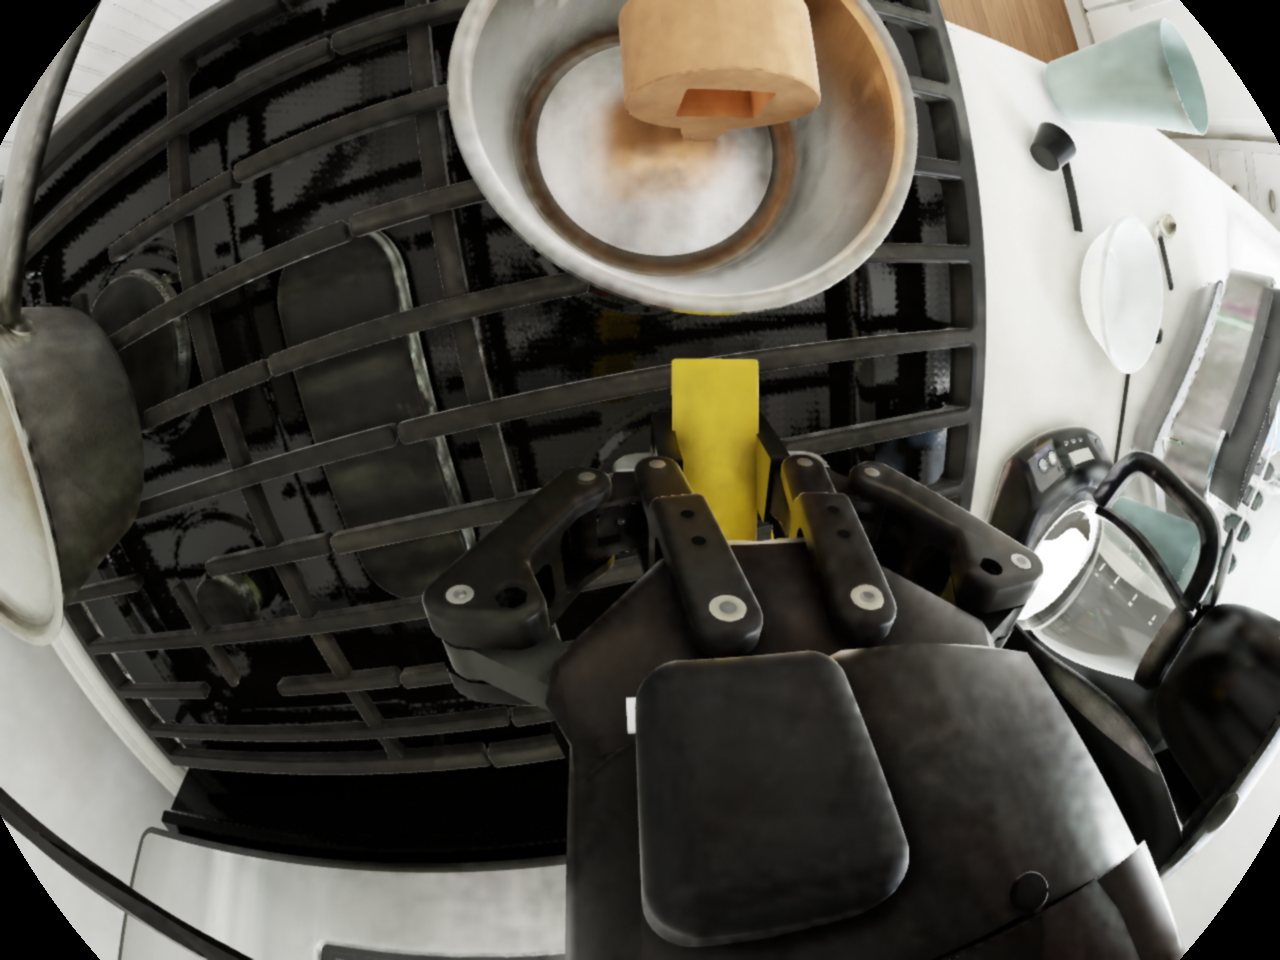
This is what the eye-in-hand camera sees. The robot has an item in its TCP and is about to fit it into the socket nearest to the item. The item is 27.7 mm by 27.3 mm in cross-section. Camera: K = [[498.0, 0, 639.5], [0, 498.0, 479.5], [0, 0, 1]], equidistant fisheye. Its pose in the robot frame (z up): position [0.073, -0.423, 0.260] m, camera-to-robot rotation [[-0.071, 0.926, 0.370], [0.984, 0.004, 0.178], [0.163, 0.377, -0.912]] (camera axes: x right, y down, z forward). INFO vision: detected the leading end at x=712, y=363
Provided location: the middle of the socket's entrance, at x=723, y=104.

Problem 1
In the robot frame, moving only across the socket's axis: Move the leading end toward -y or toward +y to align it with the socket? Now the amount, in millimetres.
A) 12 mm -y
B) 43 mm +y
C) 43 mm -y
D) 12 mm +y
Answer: D
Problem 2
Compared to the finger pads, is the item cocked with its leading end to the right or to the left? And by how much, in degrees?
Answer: 1° right
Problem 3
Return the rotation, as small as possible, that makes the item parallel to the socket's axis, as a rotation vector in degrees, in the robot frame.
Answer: [-2, 16, 6]
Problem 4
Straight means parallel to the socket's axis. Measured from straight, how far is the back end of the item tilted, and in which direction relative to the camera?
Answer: 17°, toward the camera
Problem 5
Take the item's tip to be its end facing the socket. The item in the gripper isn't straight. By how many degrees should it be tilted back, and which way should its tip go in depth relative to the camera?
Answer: 17°, tip toward the camera
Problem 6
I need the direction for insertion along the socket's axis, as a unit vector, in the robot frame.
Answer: [-0.99, -0.14, 0.00]
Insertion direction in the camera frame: [-0.07, -0.92, -0.39]
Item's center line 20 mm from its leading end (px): x=712, y=422
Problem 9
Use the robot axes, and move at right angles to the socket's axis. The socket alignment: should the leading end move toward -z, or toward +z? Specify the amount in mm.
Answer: 10 mm -z
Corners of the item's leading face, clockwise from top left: x=671, y=358, x=758, y=358, x=746, y=368, x=672, y=368
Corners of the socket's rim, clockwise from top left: x=686, y=88, x=777, y=93, x=753, y=118, x=675, y=116
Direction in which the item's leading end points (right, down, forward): [-0.01, -0.99, -0.11]
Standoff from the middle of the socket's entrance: 94 mm
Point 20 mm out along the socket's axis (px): x=727, y=155
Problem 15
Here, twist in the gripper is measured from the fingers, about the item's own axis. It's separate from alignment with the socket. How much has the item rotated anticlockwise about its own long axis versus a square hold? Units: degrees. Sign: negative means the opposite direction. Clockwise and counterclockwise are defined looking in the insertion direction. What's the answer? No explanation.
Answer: +6
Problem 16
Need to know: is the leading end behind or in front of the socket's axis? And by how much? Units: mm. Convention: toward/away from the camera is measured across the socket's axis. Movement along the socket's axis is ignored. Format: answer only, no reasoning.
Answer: 13 mm in front
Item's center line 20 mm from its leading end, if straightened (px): x=713, y=420
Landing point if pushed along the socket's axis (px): x=695, y=93
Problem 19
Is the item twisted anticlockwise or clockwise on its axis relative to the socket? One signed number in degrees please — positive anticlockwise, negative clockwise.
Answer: +7
